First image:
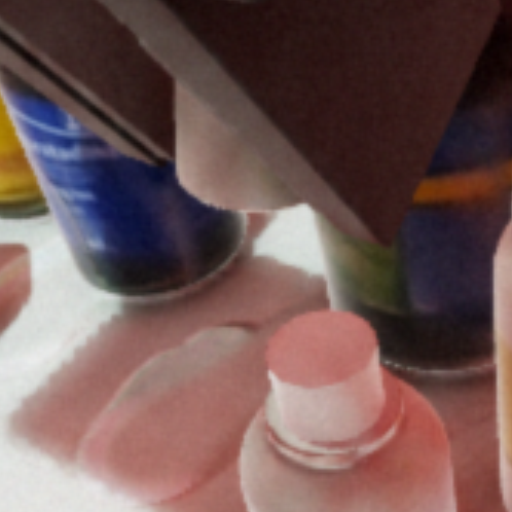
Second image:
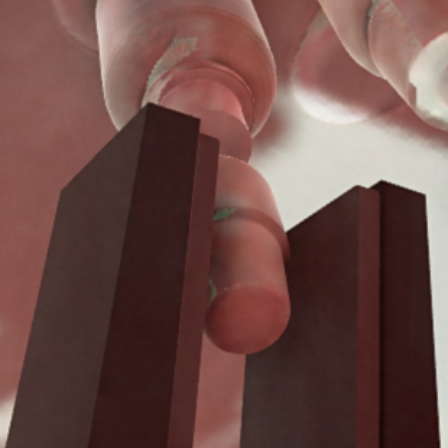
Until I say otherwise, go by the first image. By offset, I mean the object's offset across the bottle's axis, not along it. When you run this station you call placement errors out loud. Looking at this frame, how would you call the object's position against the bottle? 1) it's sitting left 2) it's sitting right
1
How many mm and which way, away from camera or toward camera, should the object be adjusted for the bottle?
5.1 mm toward the camera.
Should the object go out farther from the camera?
No
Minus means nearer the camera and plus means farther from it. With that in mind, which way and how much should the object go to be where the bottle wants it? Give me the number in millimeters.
-5.1 mm
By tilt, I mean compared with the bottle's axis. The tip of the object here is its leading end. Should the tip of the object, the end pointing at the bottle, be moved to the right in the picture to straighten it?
Yes
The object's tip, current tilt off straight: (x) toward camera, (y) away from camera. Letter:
x
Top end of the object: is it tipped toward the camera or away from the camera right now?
away
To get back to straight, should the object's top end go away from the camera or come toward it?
Toward
